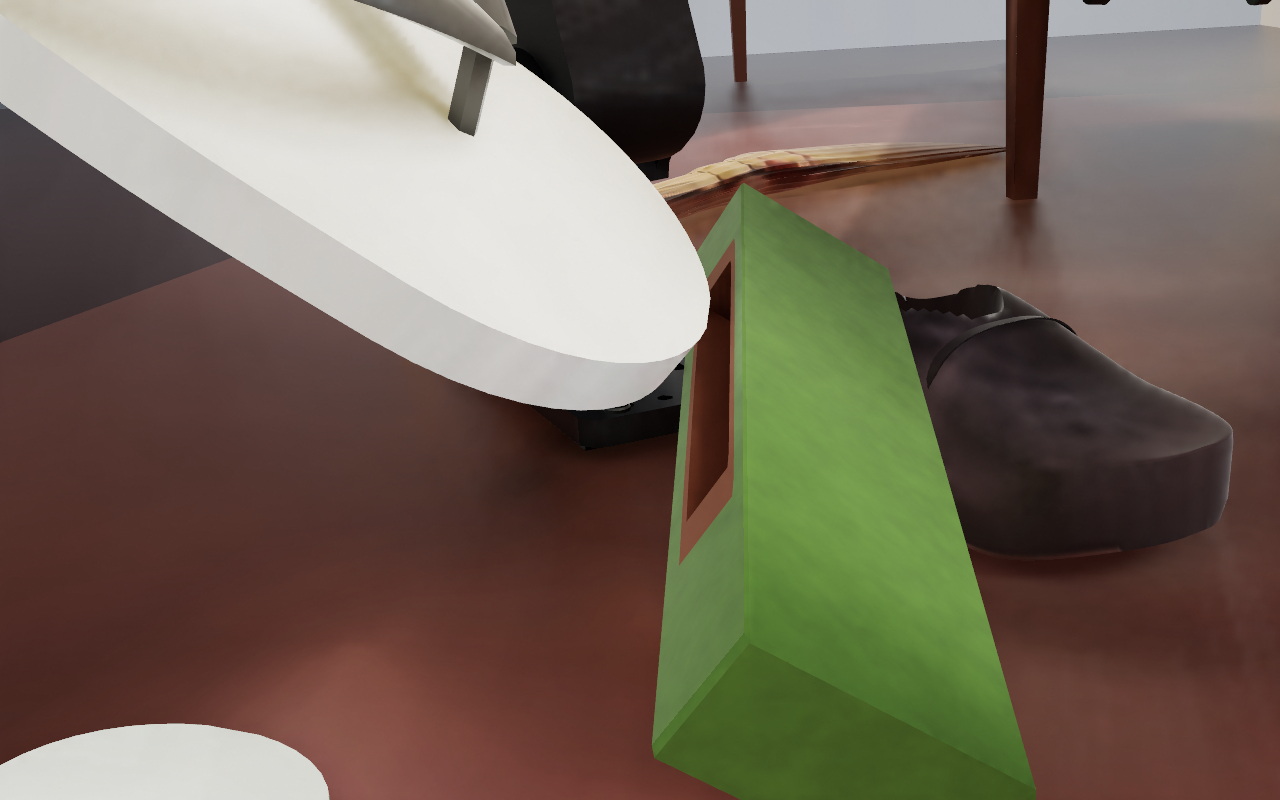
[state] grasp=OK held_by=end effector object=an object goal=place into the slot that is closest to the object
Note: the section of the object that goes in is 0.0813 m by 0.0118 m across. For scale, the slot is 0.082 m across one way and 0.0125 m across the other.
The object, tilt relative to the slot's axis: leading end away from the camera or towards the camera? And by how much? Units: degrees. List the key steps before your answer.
If it were straight, the object would be seen about 79° from end-on
It's seen about 76° from end-on
Its back end leans 79 - 76 = 3° towards the camera, so its leading end points away from the camera
Final answer: away, 3 degrees
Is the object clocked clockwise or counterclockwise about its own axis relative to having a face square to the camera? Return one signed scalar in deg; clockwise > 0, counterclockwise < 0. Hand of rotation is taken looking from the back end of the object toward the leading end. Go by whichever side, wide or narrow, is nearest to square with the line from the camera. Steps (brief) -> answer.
Across its leading end, its midline runs from [674, 351] to [709, 309]
Square to the camera, that would run from [675, 356] to [708, 305]
So it's rolled about 26° clockwise
Final answer: +26
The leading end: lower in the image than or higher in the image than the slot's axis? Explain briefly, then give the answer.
Leading end at [692, 330], slot at [711, 371]
Gap along the axis ≈ 5.2 mm
Pushed straight in, it lands at [715, 343]
Its miss has a component of 26.0 px up in the image
Scale that way ≈ 5.43 px/mm
Offset = 26.0 / 5.43 = 4.8 mm
Final answer: higher
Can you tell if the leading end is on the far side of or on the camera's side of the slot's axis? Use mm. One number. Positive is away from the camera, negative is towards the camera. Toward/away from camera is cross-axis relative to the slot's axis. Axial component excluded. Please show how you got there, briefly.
Leading end at [692, 330], slot at [711, 371]
Gap along the axis ≈ 5.2 mm
Pushed straight in, it lands at [715, 343]
Its miss has a component of 10.0 px away from the camera
Scale that way ≈ 1.21 px/mm
Offset = 10.0 / 1.21 = 8.3 mm
Final answer: +8.3
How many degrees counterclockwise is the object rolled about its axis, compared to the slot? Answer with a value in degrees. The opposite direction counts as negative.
-4
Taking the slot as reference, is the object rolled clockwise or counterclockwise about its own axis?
clockwise
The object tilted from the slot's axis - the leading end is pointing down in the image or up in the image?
down
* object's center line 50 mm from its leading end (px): [461, 182]
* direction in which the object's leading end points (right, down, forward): [0.82, 0.51, 0.24]
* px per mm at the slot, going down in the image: 5.5
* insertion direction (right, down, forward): [0.86, 0.47, 0.19]
